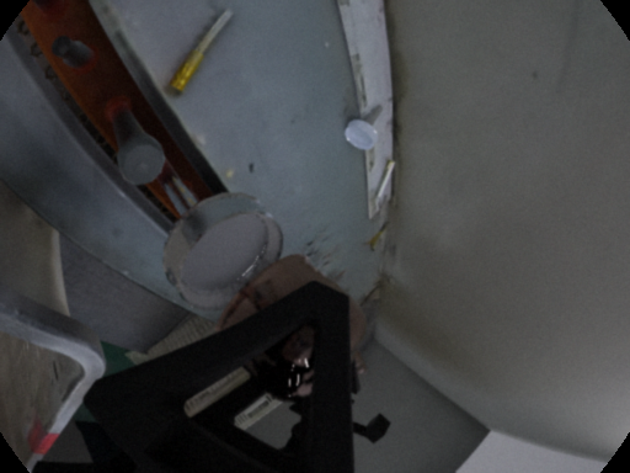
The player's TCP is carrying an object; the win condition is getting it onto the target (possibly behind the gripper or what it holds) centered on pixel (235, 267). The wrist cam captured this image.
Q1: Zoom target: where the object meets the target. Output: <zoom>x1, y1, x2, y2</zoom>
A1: <zoom>130, 170, 350, 390</zoom>
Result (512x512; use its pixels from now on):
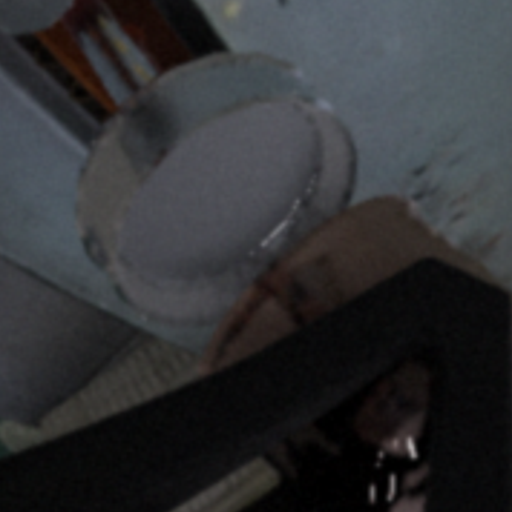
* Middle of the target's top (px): (246, 225)
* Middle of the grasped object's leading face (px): (317, 310)
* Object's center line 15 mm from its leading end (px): (372, 364)
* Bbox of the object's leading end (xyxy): [196, 194, 420, 408]
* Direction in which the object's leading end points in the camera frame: [-0.72, -0.58, 0.39]
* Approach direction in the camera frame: [-0.68, -0.54, 0.50]
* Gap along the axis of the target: 12.7 mm
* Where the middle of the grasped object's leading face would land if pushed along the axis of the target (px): (280, 267)
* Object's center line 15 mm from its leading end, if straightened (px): (368, 364)
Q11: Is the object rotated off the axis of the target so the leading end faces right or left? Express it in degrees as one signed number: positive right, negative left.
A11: -1.9
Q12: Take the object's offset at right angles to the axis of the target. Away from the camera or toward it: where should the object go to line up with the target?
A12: Toward it
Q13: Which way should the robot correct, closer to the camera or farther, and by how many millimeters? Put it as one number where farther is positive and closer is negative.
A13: -17.6 mm
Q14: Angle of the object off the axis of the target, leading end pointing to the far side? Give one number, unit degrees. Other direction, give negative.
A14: -6.6
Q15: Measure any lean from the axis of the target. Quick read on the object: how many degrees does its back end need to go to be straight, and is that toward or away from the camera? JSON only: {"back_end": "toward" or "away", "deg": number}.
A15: {"back_end": "toward", "deg": 6.6}
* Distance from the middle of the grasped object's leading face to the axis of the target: 17.6 mm
